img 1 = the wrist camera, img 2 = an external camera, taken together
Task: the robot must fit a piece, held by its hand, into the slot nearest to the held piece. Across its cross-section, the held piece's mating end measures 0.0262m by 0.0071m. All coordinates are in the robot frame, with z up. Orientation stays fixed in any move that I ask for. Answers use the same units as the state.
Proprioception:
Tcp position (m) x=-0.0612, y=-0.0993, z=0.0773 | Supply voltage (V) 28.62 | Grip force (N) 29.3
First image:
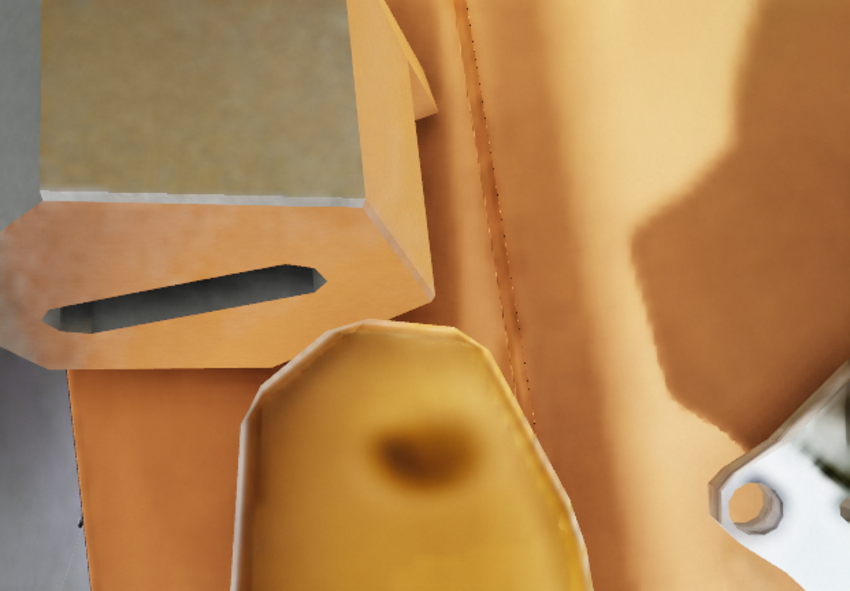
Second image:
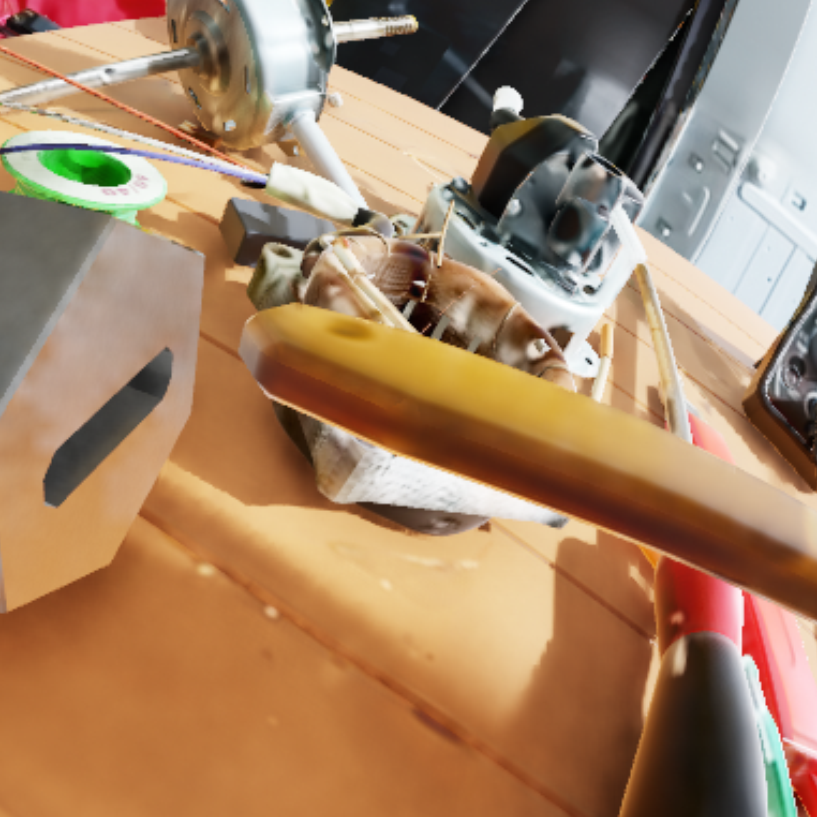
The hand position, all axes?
x=-0.0612, y=-0.0993, z=0.0773
